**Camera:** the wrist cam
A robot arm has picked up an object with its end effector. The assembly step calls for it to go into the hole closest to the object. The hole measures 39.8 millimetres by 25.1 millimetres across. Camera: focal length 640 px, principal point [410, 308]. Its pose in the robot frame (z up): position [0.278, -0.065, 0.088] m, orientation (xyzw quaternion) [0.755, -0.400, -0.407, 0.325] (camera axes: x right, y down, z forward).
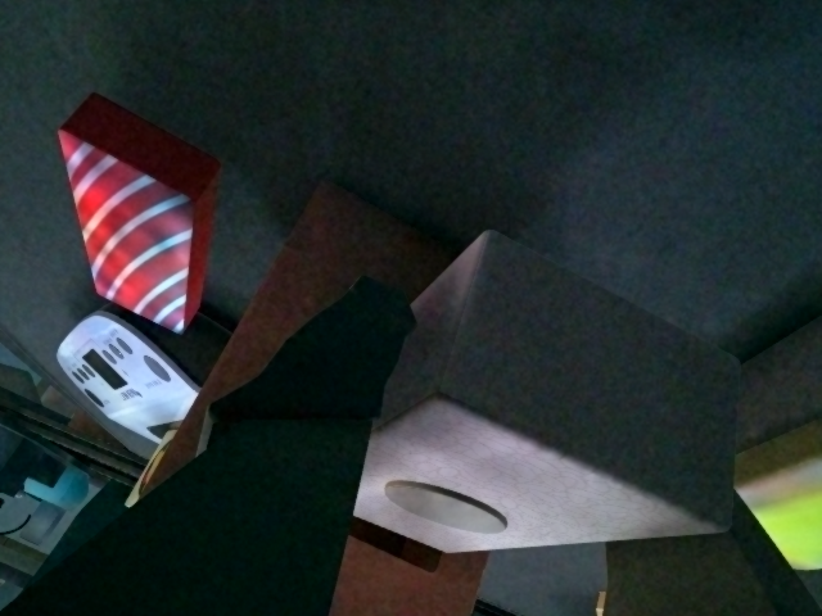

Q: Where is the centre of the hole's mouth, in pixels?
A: [371, 474]
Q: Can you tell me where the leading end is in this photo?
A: [385, 470]
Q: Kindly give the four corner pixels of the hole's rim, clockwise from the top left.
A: [310, 377], [473, 459], [434, 574], [254, 491]
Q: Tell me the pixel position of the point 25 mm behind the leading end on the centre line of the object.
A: [434, 449]
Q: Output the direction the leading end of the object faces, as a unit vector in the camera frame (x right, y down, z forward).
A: [-0.37, 0.36, 0.86]
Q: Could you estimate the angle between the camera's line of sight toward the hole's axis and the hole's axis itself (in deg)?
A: 18
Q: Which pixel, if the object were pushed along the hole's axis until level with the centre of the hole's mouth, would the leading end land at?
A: [383, 471]
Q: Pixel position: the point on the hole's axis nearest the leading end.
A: [373, 473]
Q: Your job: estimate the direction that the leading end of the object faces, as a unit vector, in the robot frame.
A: [-1.00, 0.01, 0.03]
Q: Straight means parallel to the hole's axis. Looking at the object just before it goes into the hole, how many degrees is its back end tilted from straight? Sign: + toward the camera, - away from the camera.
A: -2°
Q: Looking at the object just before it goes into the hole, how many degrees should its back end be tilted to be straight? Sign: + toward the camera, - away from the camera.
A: +2°
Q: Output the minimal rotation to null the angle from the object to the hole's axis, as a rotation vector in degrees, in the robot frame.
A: [0, -2, 0]
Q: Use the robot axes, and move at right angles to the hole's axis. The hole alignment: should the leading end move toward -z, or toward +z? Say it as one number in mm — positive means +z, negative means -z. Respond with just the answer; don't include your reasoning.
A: 2
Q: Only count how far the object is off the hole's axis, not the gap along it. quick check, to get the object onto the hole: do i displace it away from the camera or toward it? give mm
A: toward the camera, 3 mm
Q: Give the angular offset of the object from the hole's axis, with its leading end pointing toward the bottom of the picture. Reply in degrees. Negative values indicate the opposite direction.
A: 1
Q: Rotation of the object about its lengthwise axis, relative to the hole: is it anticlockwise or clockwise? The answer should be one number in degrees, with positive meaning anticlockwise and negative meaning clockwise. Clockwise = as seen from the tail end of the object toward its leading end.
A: 3
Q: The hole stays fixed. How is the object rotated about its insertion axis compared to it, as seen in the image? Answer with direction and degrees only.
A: counterclockwise 3 degrees
